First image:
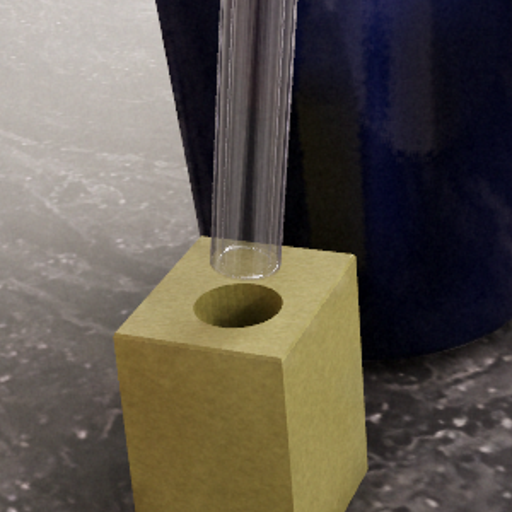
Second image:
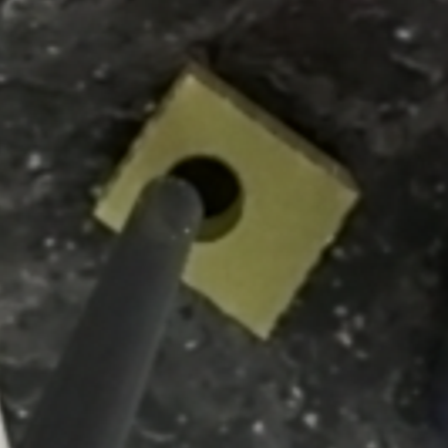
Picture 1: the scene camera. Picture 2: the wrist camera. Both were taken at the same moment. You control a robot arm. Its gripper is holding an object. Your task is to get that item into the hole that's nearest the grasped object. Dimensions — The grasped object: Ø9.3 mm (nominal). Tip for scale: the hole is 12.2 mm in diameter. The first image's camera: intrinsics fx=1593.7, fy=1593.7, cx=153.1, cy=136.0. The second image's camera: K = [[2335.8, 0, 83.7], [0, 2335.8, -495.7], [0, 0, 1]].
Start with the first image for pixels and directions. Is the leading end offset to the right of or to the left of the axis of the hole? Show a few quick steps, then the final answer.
Leading end at (245, 262), hole at (238, 305)
Gap along the axis ≈ 8.6 mm
Pushed straight in, it lands at (250, 320)
Its miss has a component of 10.9 px right
Scale that way ≈ 7.44 px/mm
Offset = 10.9 / 7.44 = 1.5 mm
=> Right
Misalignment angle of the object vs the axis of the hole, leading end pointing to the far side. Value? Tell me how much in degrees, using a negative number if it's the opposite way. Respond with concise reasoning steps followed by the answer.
If it were straight, the object would be seen about 62° from end-on
It's seen about 60° from end-on
Its tail end leans 62 - 60 = 2° to the near side, so its leading end points to the far side
=> 2
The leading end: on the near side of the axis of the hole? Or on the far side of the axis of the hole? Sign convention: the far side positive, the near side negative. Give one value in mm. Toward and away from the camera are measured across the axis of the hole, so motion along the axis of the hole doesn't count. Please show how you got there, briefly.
Leading end at (245, 262), hole at (238, 305)
Gap along the axis ≈ 8.6 mm
Pushed straight in, it lands at (250, 320)
Its miss has a component of 16.1 px to the near side
Scale that way ≈ 3.7 px/mm
Offset = 16.1 / 3.7 = 4.4 mm
=> -4.4
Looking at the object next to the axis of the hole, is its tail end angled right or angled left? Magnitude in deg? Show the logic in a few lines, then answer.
Leading end at (245, 262)
30 mm back along its center line: (256, 52)
If it were straight, that would be at (226, 48)
The difference has a component of 28.9 px right
At about 8.12 px/mm, that's 28.9 / 8.12 = 3.6 mm
Its tail end leans asin(3.6 / 30) = 7° that way, so its leading end points left
=> 7° right
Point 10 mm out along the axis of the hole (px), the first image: (232, 239)
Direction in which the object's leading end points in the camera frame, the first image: [-0.02, 0.90, 0.44]
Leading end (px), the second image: (168, 210)
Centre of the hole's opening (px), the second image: (201, 198)
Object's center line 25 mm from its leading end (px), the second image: (150, 252)
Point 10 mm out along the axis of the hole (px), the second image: (201, 206)
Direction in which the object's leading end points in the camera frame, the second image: [0.12, 0.08, 0.99]
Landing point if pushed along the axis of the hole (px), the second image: (169, 203)
